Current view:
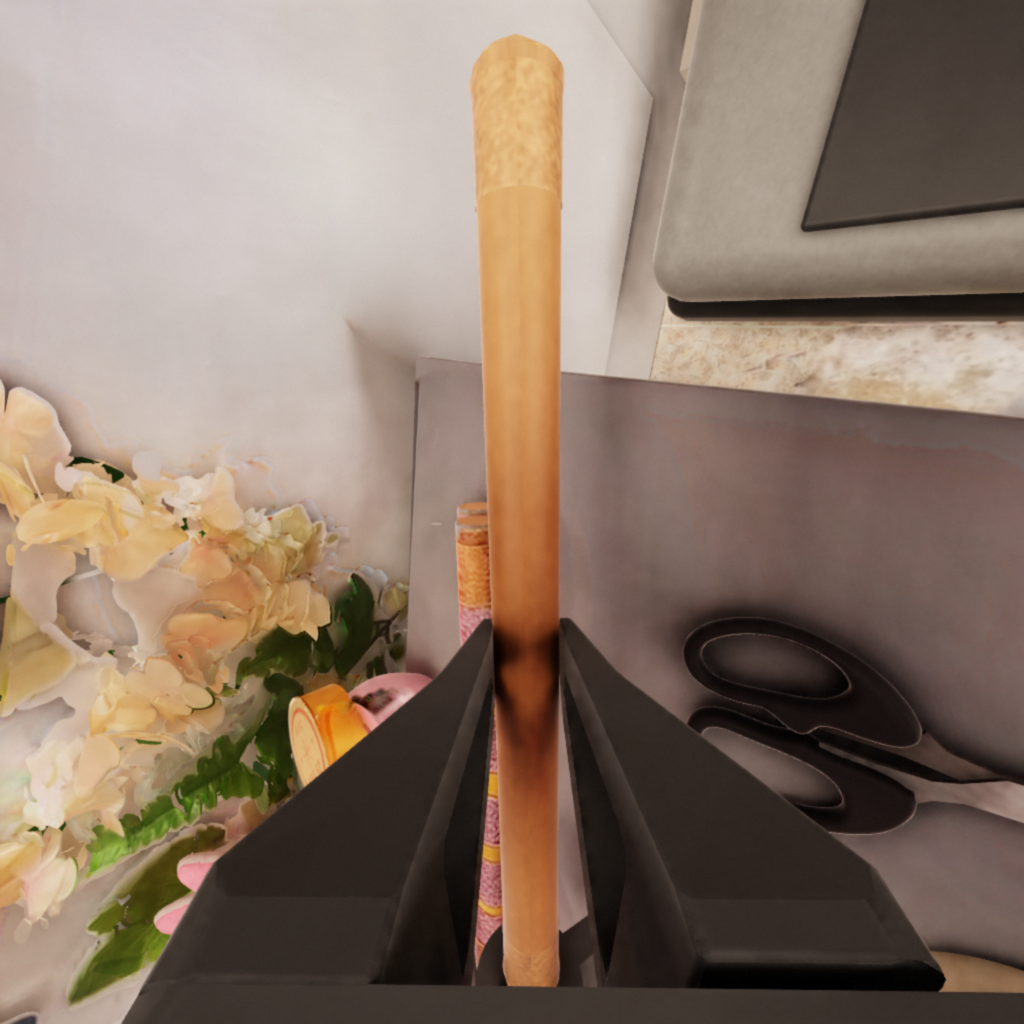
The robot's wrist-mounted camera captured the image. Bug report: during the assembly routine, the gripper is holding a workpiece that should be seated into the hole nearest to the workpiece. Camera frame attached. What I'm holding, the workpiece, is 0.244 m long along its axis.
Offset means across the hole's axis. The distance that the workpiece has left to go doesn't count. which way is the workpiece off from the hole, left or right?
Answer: right
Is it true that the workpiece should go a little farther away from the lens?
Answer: No
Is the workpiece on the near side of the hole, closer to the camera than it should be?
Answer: No
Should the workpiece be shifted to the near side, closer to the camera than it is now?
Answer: Yes
